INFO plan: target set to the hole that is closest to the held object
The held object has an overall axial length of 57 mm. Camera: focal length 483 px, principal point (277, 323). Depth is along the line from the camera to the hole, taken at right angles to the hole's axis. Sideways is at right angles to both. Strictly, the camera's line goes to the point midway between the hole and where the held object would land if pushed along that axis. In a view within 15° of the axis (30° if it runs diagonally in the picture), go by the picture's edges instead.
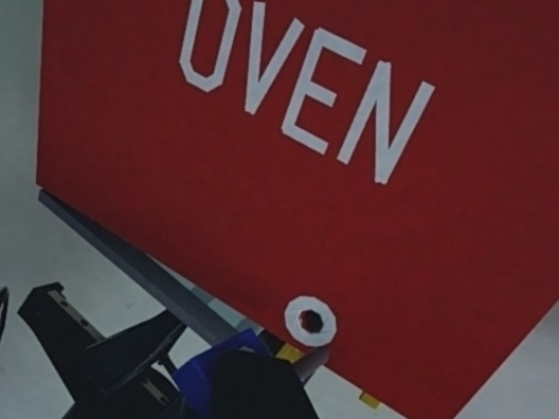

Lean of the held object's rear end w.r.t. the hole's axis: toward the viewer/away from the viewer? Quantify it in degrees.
Toward, 2 degrees
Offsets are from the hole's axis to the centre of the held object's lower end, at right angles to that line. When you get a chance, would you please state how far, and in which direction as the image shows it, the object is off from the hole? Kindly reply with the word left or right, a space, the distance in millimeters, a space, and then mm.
right 10.9 mm
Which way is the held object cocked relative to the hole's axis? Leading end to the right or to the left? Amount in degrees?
Right, 9 degrees
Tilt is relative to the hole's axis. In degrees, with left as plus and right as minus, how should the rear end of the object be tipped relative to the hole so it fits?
-9°
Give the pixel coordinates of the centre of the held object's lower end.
(327, 349)
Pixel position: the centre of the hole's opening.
(309, 322)
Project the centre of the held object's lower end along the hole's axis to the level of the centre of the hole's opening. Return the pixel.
(340, 332)
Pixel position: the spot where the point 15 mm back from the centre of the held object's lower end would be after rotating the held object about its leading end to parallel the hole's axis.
(310, 372)
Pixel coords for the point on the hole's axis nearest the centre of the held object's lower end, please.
(295, 338)
